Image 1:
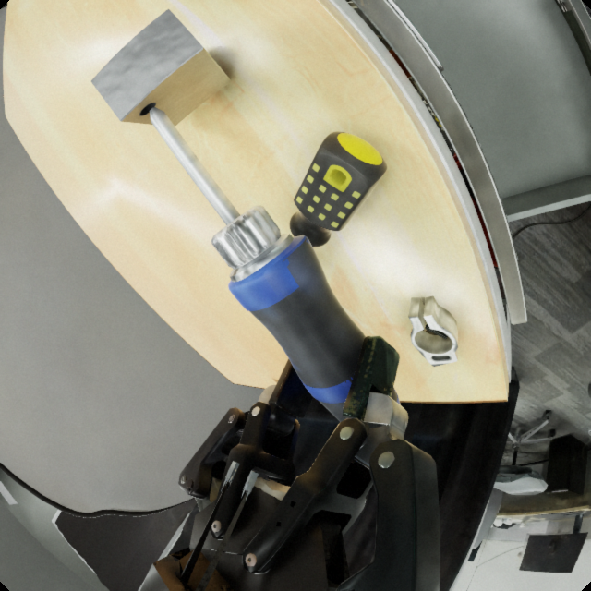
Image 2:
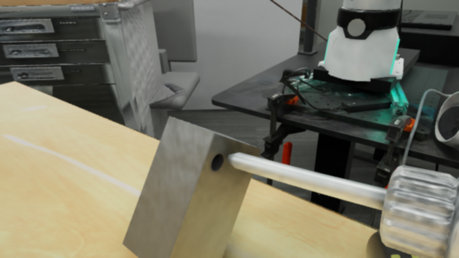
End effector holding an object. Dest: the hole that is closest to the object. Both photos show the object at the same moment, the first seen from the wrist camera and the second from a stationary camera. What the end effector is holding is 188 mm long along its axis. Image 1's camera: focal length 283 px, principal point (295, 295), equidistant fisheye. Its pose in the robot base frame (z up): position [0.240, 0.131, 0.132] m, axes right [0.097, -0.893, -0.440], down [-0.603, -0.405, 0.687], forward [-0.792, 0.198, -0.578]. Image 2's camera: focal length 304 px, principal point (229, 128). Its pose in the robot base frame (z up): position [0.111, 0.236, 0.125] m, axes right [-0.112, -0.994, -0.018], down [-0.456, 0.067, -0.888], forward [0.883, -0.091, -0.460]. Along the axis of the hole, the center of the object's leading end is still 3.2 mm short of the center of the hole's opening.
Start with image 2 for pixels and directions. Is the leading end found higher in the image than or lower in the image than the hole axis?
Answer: Higher
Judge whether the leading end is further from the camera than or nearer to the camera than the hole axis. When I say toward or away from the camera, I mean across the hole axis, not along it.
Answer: Further
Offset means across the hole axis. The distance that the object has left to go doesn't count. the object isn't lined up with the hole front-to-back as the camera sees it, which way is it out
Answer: back, away from the camera
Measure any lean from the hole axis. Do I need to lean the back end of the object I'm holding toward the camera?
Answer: No.
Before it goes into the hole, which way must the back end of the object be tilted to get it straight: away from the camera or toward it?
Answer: The back end must be tilted 2° away from the camera.
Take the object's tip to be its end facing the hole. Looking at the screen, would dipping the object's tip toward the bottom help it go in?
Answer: No
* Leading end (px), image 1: (152, 109)
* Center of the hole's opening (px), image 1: (147, 109)
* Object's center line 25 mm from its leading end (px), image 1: (184, 155)
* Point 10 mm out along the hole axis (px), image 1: (160, 125)
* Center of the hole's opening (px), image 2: (217, 162)
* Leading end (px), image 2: (229, 158)
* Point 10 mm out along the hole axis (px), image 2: (237, 171)
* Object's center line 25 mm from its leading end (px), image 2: (286, 174)
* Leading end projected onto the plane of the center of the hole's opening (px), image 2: (223, 155)
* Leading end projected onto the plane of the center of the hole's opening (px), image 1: (148, 104)
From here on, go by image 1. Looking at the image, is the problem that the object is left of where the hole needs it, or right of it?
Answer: It's right of it.
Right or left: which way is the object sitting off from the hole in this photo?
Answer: right
